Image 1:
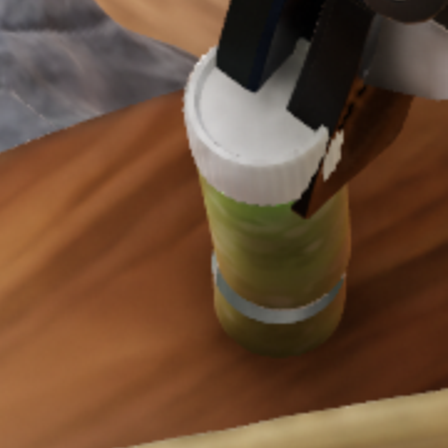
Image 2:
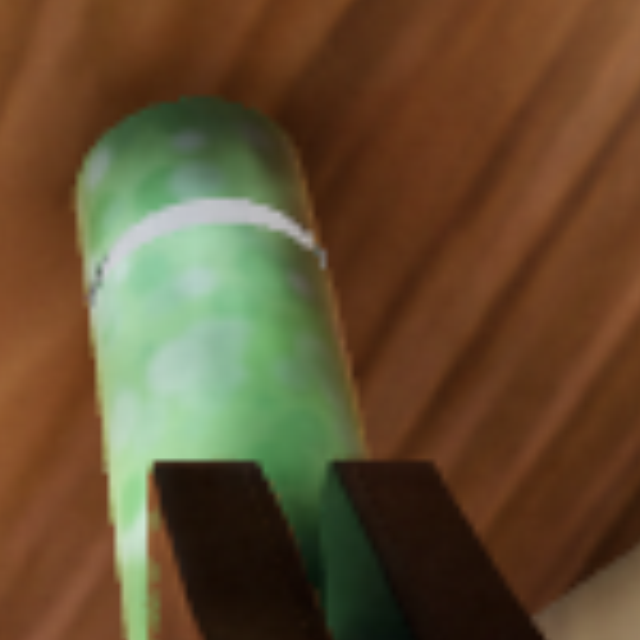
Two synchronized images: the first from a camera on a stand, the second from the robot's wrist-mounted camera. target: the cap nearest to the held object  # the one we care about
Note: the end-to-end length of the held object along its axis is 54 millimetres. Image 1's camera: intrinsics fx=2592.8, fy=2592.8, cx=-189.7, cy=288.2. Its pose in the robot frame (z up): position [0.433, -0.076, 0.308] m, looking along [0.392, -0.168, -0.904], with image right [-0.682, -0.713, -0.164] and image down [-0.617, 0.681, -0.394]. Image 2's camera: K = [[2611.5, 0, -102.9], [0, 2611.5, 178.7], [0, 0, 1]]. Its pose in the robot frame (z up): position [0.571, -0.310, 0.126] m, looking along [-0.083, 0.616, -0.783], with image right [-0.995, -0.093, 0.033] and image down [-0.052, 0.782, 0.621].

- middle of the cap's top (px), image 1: (279, 277)
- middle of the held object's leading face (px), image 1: (284, 258)
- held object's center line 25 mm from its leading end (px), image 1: (277, 189)
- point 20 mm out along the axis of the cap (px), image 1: (279, 216)
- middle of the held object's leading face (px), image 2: (205, 267)
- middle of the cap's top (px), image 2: (201, 254)
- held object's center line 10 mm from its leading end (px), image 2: (221, 362)
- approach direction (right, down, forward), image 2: [-0.03, -0.62, 0.78]
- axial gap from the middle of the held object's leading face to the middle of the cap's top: 3.3 mm
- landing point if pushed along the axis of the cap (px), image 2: (199, 239)
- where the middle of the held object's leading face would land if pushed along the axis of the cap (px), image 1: (284, 268)
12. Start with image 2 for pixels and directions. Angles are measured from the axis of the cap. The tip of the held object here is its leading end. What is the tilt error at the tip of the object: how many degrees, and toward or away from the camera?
4° toward the camera
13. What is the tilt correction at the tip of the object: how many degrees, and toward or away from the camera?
4° away from the camera
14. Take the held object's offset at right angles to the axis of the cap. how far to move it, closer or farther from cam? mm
farther, 1.5 mm
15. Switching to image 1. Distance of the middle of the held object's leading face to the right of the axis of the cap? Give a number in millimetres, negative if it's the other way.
0.7
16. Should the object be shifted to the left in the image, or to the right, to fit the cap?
It should be shifted to the left.
